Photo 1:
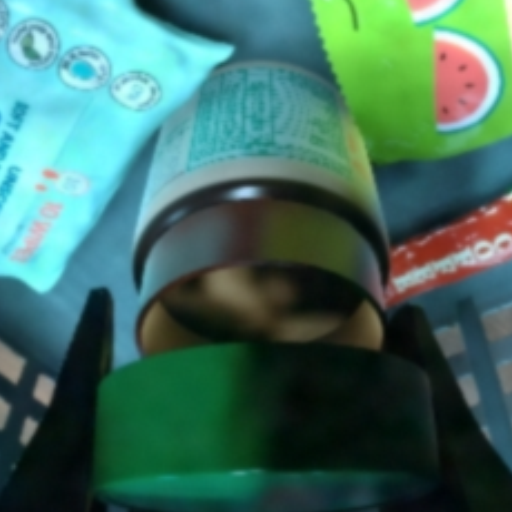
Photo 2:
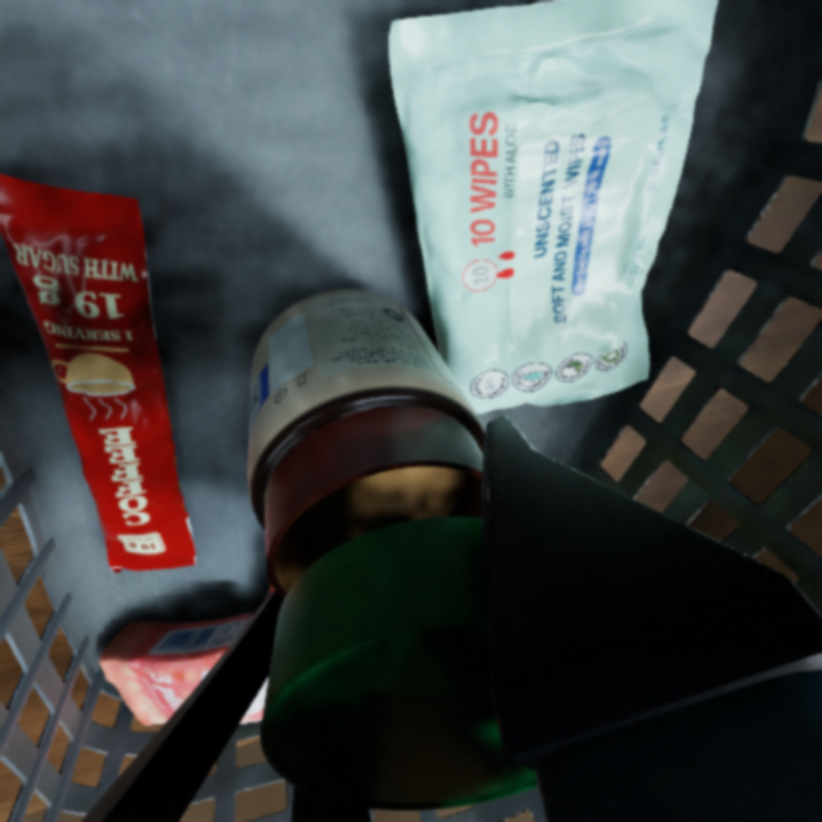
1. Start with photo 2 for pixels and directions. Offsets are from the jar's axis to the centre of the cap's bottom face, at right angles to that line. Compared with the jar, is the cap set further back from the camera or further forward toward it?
Further back

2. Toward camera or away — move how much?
5.1 mm toward the camera.

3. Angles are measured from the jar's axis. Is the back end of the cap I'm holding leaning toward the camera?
Yes.

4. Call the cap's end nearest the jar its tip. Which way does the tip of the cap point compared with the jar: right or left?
Right

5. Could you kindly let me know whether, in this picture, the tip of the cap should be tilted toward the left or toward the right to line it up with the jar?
The tip should be tilted toward the left.

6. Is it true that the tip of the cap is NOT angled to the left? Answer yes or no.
yes

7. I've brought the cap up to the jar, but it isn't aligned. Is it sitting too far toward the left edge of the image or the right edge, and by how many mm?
The right edge, 3.8 mm

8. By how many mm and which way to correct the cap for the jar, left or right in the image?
3.8 mm left

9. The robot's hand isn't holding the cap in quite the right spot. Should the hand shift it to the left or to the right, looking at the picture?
It should shift it to the left.
